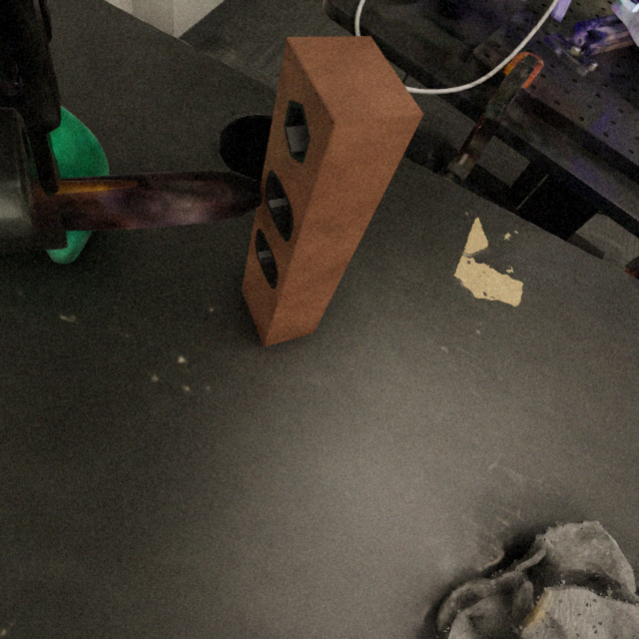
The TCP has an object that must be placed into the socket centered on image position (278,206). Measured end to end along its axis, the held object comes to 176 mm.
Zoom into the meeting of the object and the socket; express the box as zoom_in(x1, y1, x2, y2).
zoom_in(70, 60, 330, 320)
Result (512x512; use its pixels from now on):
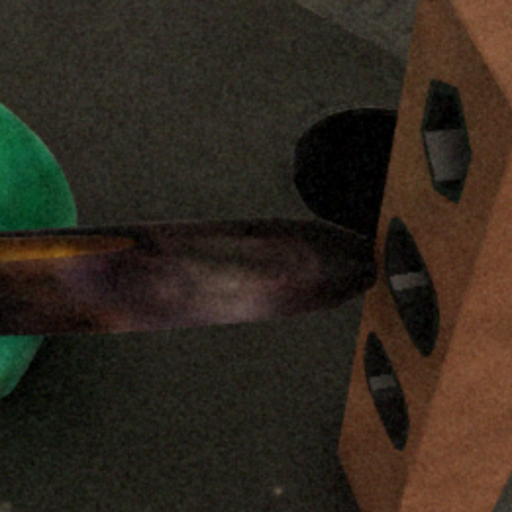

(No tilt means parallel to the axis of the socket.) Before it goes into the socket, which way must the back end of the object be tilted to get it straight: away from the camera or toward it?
The back end must be tilted 3° toward the camera.

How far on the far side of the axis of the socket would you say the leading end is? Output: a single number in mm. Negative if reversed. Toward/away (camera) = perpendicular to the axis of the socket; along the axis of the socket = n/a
15.7

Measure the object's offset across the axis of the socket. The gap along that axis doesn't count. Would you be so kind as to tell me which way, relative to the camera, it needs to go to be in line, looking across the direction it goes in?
Toward the camera

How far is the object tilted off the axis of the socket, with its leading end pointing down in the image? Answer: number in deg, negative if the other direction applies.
6

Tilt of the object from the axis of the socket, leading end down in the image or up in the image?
Down
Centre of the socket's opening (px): [410, 287]
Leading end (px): [370, 262]
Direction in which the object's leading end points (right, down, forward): [0.92, -0.14, 0.36]
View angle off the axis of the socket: 69 degrees
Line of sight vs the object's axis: 75 degrees
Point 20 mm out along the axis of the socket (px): [316, 302]
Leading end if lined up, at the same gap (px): [399, 289]
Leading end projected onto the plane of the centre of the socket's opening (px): [380, 260]
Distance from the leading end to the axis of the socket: 17.0 mm
